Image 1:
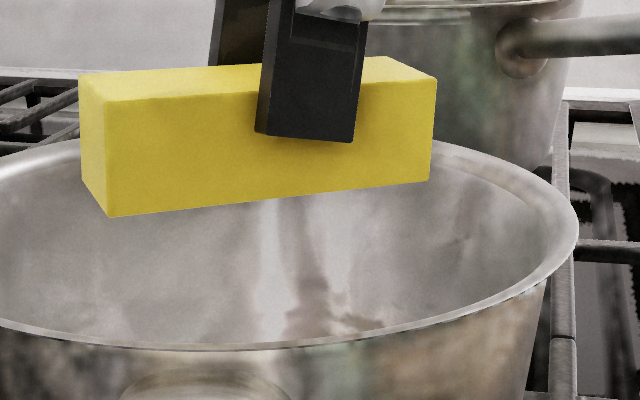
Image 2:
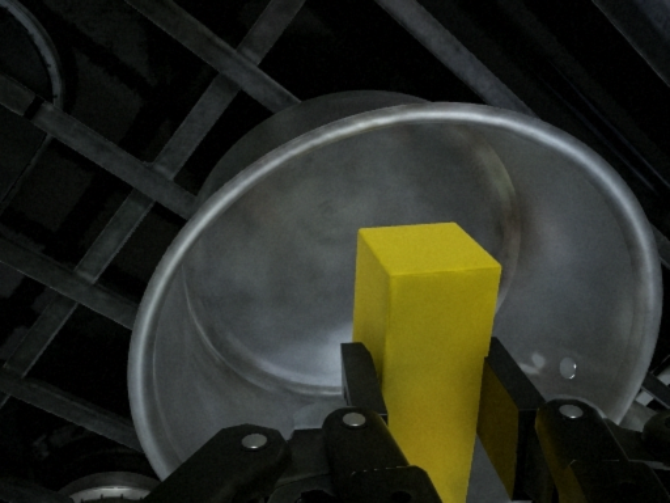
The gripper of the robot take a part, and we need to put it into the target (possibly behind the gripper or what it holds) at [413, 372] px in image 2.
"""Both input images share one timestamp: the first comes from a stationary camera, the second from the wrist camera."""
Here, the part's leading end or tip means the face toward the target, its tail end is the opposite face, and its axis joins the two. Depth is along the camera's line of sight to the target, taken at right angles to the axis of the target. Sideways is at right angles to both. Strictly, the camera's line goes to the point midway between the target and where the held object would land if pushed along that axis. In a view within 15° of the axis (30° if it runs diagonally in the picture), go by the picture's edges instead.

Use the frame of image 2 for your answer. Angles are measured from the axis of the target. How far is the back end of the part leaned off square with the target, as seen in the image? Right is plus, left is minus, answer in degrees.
4°
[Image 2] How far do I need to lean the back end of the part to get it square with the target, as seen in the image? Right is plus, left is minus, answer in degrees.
-4°
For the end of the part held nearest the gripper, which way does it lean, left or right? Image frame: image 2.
right
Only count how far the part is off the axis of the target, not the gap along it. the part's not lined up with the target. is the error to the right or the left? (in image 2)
to the left
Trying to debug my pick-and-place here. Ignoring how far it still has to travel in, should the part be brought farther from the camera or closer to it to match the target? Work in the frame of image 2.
Farther
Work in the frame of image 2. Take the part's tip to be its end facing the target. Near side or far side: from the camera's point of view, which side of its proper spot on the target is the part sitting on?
Near side
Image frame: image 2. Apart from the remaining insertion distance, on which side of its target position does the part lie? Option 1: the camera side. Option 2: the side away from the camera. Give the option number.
1
